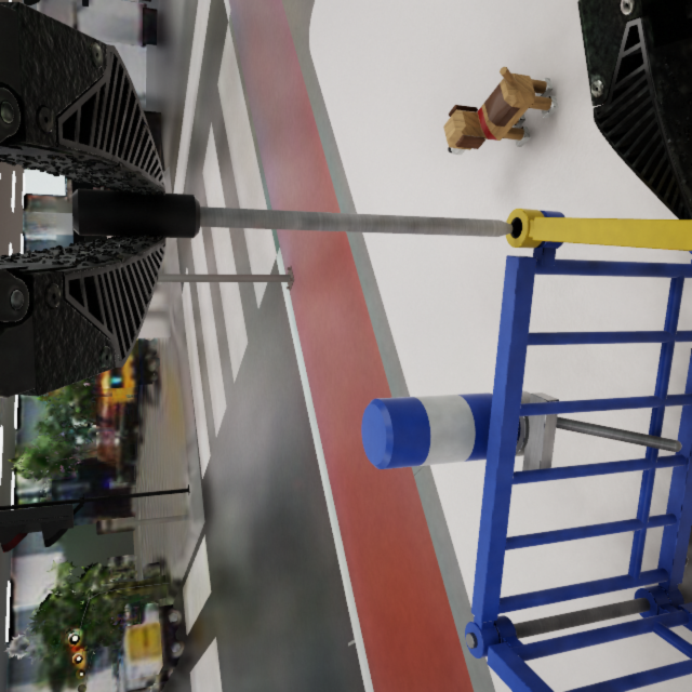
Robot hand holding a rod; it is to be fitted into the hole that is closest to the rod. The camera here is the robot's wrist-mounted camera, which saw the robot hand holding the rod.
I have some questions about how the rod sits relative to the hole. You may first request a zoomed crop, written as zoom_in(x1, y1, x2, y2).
zoom_in(440, 160, 570, 290)
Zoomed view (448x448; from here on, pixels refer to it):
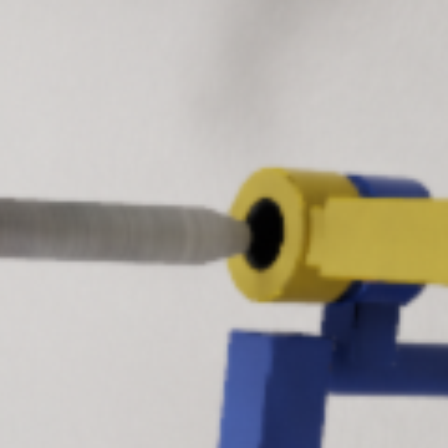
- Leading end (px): x=241, y=237
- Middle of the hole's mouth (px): x=262, y=234
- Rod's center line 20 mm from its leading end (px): x=71, y=231
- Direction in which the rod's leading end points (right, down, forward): [0.94, -0.03, 0.34]
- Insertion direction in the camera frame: [0.93, -0.02, 0.37]
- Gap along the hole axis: 4 mm
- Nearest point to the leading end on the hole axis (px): x=233, y=233
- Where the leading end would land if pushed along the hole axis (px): x=271, y=239
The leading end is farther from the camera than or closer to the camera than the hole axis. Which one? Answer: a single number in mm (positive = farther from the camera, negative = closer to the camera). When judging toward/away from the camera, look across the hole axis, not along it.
-2
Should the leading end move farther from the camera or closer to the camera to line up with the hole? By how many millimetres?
Farther, 2 mm
